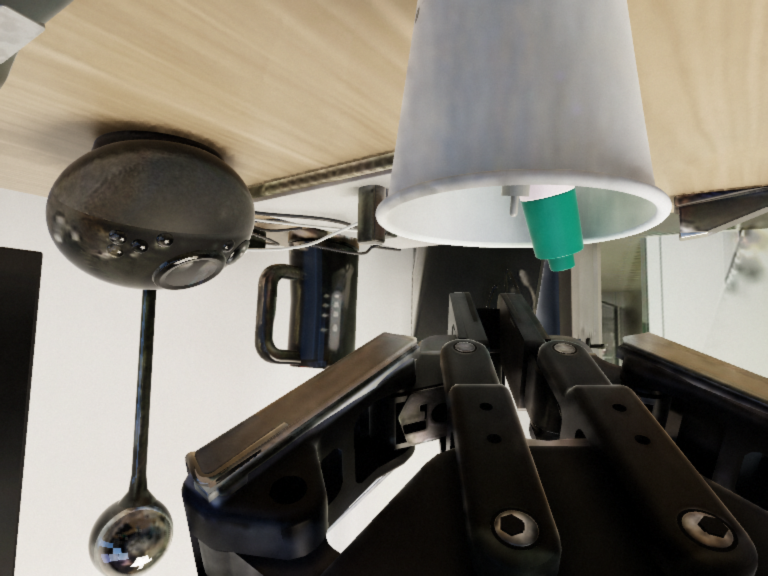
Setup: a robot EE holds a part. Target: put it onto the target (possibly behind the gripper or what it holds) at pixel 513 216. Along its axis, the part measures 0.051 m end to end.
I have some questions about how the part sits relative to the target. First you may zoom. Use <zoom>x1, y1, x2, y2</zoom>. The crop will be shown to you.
<zoom>370, 190, 540, 360</zoom>
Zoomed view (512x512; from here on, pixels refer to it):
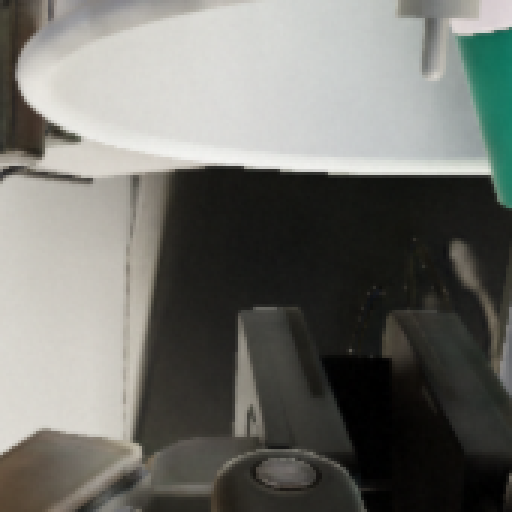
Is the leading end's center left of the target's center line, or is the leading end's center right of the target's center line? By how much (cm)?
Left, 0.99 cm
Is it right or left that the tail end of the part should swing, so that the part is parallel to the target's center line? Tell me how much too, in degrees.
Left, 1 deg
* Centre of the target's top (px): [432, 79]
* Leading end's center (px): [340, 359]
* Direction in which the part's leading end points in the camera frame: [0.01, -1.00, 0.10]
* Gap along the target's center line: 3.08 cm
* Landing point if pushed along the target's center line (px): [340, 87]
